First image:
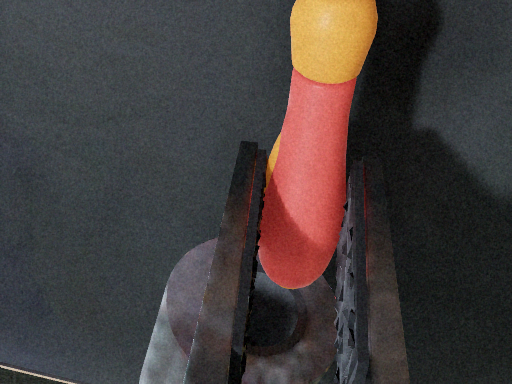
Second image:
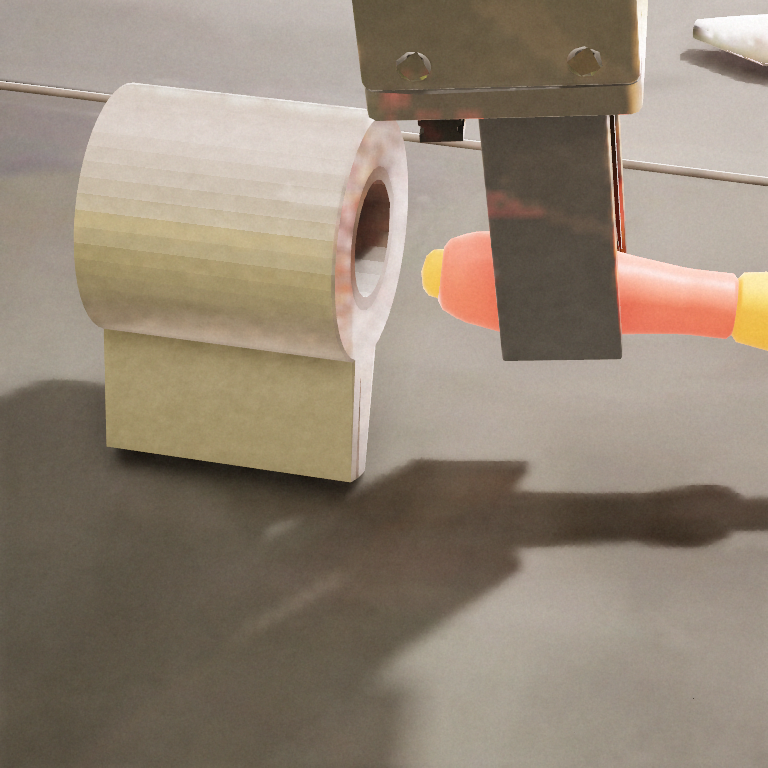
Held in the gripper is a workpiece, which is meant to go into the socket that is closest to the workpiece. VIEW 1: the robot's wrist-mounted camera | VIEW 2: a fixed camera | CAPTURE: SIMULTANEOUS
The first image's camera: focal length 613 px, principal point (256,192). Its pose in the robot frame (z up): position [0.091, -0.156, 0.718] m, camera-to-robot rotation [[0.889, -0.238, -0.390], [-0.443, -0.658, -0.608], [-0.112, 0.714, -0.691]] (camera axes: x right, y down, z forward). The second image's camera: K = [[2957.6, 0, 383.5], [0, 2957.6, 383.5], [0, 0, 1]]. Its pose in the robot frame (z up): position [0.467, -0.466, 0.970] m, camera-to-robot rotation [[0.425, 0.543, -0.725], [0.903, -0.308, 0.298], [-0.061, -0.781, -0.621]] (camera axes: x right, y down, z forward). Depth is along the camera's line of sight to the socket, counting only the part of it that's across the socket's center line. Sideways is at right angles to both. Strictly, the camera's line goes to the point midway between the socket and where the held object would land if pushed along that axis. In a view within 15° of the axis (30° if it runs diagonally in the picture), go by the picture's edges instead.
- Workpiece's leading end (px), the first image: (289,281)
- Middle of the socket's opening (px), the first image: (256,306)
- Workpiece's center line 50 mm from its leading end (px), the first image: (316,123)
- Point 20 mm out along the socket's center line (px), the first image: (276,266)
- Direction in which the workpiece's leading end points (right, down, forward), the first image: [-0.08, 0.78, 0.62]
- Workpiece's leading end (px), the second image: (421,271)
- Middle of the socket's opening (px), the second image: (372,237)
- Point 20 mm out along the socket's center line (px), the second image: (468,249)
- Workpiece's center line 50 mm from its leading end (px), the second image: (670,299)
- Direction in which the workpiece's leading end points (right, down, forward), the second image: [-0.99, -0.11, 0.03]
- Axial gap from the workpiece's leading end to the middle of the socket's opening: 12 mm
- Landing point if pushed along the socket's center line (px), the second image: (365,264)
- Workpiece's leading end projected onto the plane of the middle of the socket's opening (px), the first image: (276,303)
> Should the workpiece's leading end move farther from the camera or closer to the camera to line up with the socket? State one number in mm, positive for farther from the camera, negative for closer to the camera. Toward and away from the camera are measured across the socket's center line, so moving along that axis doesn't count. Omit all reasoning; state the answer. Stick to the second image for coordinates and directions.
3
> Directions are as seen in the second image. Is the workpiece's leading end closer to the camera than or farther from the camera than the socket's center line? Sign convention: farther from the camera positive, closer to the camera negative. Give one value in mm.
-3
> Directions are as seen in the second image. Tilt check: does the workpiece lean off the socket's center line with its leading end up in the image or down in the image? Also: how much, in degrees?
Down, 1°
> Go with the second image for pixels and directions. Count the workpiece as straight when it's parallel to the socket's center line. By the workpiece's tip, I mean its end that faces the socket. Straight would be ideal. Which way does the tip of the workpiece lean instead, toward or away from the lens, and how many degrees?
Toward the lens, 14°
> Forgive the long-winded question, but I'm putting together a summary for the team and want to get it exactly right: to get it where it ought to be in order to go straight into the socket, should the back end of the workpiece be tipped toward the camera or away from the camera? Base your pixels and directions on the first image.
Toward
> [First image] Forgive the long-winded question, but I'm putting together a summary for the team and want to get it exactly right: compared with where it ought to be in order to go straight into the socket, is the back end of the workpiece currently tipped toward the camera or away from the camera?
Away
